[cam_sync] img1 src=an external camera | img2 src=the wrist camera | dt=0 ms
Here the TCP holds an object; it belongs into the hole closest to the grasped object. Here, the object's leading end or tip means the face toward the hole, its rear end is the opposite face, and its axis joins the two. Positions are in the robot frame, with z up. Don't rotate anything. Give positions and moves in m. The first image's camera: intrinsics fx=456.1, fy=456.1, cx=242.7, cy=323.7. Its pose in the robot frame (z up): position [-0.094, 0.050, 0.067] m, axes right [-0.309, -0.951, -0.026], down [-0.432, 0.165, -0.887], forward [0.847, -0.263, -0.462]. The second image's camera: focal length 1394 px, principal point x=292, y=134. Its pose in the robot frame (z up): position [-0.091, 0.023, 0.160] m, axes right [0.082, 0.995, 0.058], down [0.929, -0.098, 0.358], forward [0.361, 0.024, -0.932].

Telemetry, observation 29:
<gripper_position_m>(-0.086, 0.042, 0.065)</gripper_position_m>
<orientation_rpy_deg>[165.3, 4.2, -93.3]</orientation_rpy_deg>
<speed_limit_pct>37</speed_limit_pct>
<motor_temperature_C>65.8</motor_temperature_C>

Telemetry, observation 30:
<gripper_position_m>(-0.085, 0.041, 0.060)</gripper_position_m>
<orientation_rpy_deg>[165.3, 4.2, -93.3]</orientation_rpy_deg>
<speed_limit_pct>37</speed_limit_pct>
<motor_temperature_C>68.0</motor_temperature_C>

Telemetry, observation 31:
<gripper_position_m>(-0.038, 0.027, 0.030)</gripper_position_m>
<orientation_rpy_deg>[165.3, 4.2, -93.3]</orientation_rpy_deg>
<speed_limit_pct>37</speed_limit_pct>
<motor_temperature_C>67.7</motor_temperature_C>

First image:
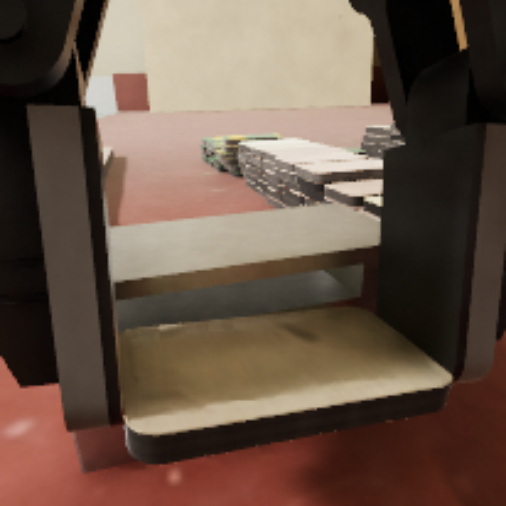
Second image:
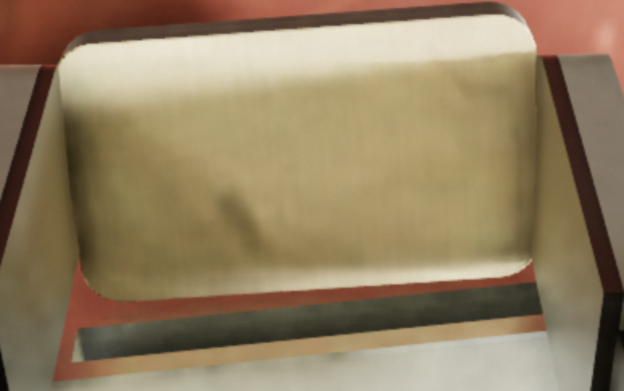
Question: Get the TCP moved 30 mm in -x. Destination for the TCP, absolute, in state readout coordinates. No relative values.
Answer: (-0.068, 0.027, 0.030)
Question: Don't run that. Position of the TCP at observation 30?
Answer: (-0.085, 0.041, 0.060)
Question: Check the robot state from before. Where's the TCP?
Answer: (-0.038, 0.027, 0.030)
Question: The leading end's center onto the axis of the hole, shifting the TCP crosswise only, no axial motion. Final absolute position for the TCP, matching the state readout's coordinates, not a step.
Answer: (-0.038, 0.027, 0.035)
